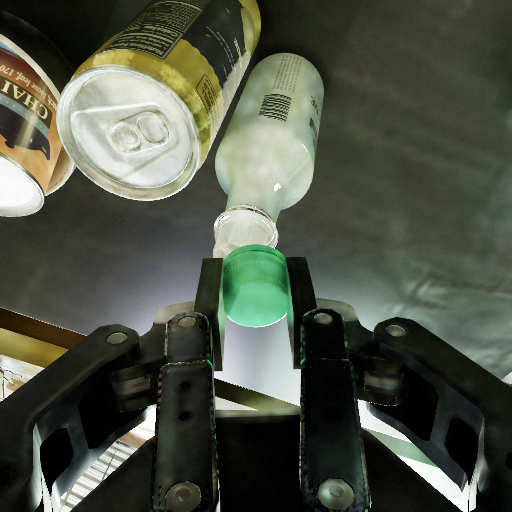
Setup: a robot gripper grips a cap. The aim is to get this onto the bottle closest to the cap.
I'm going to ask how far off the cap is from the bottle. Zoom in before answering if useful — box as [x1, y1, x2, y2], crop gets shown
[200, 200, 340, 340]
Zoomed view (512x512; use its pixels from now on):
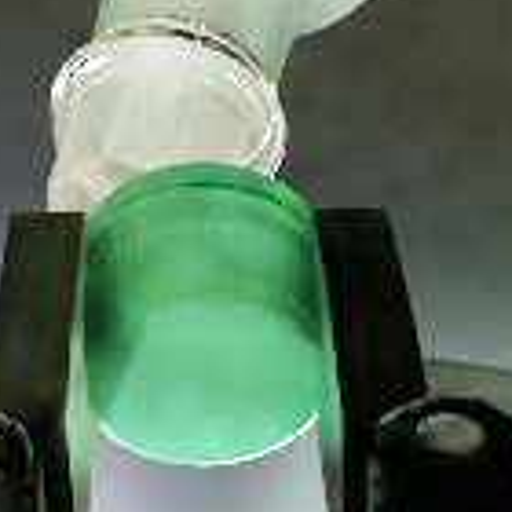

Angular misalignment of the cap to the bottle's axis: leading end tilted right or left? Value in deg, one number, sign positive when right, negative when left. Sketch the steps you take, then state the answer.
Leading end at [201, 253]
10 mm back along its center line: [202, 323]
If it were straight, that would be at [185, 323]
The difference has a component of 16.9 px right
At about 10.18 px/mm, that's 16.9 / 10.18 = 1.7 mm
Its rear end leans asin(1.7 / 10) = 10° that way, so its leading end points left
Answer: -10

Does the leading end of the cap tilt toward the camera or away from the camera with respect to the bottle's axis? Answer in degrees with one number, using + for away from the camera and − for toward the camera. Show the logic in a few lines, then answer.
Leading end at [201, 253]
10 mm back along its center line: [202, 323]
If it were straight, that would be at [185, 323]
The difference has a component of 3.2 px toward the camera
At about 7.01 px/mm, that's 3.2 / 7.01 = 0.5 mm
Its rear end leans asin(0.5 / 10) = 3° that way, so its leading end points away from the camera
Answer: 3

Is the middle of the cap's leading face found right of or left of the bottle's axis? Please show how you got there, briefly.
Leading end at [201, 253], bottle at [139, 225]
Gap along the axis ≈ 4.9 mm
Pushed straight on, it lands at [209, 221]
Its miss has a component of 66.5 px right
Scale that way ≈ 9.53 px/mm
Offset = 66.5 / 9.53 = 7.0 mm
Answer: Right

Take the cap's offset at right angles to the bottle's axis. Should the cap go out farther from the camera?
Yes

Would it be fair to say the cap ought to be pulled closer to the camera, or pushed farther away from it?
pushed
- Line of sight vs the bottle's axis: 44°
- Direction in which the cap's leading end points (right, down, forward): [-0.01, -0.66, 0.75]
